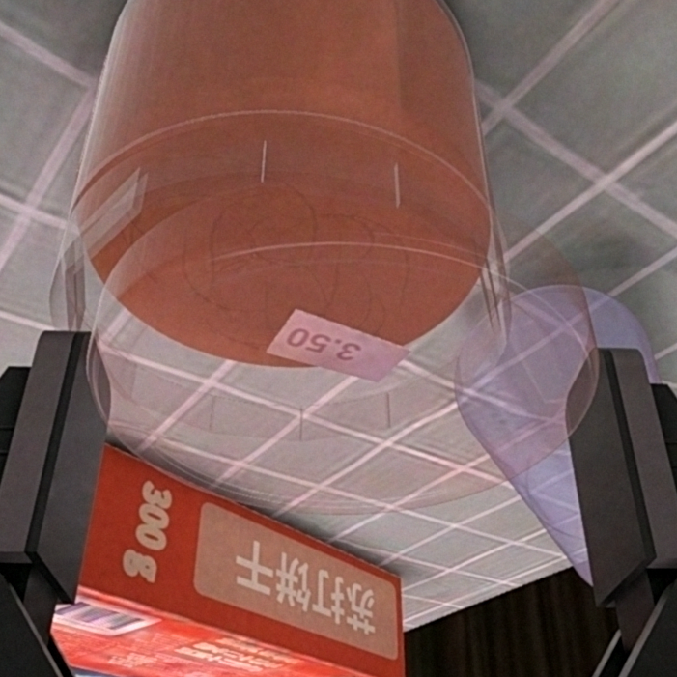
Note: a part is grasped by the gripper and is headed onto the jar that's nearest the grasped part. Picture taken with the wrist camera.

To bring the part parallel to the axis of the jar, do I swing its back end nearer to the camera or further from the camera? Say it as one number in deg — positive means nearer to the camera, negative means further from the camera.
-2
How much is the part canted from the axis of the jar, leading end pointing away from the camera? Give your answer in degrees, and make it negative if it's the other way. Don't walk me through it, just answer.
2
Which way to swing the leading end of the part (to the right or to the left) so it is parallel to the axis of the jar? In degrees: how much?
0°
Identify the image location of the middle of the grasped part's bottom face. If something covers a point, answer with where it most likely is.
(345, 357)
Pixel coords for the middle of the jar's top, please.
(287, 339)
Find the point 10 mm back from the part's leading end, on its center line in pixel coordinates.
(345, 406)
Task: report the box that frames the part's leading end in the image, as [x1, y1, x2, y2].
[97, 173, 587, 470]
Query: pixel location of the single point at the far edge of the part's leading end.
(338, 470)
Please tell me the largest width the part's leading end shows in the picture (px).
491
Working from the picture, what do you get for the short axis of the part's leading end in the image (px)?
296
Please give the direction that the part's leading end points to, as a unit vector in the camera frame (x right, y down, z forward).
[-0.02, -0.80, 0.59]
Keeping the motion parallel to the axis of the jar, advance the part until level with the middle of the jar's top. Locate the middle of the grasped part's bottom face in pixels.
(345, 338)
